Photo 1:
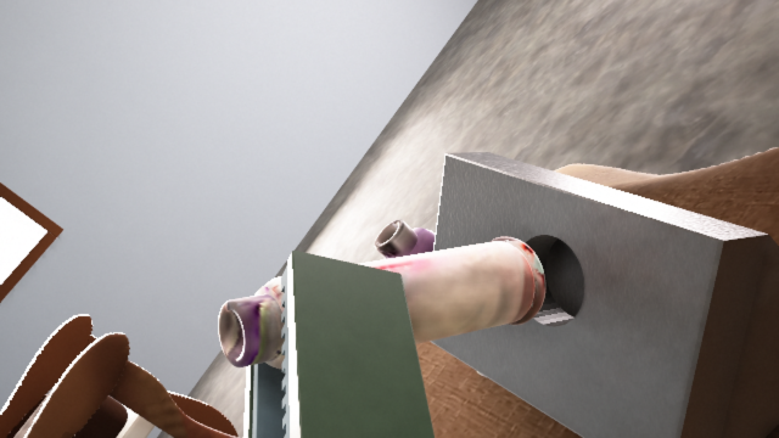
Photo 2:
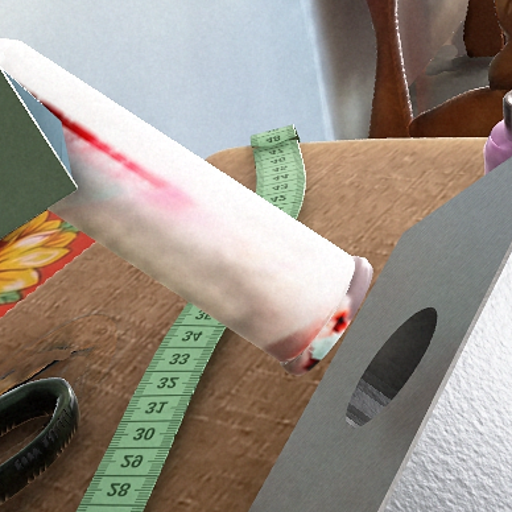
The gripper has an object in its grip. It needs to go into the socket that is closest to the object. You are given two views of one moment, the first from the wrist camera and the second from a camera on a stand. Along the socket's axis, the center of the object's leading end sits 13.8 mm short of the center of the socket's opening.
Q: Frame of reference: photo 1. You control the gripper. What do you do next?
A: Shift the object 2 mm toward the bottom of the picture and 1 mm to the far side. Then slide it straight in.
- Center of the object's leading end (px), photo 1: (512, 280)
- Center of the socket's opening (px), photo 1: (547, 280)
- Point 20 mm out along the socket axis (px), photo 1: (493, 289)
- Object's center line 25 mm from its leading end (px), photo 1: (440, 292)
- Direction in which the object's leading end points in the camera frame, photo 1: [0.80, -0.07, 0.60]
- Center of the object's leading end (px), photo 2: (332, 320)
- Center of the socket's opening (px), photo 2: (390, 367)
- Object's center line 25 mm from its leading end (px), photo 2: (213, 239)
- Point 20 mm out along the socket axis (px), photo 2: (300, 302)
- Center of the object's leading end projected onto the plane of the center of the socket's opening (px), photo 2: (394, 365)
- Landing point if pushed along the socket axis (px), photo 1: (548, 274)
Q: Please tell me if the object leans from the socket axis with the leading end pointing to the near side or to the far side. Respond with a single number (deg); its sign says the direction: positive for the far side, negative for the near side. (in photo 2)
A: 1
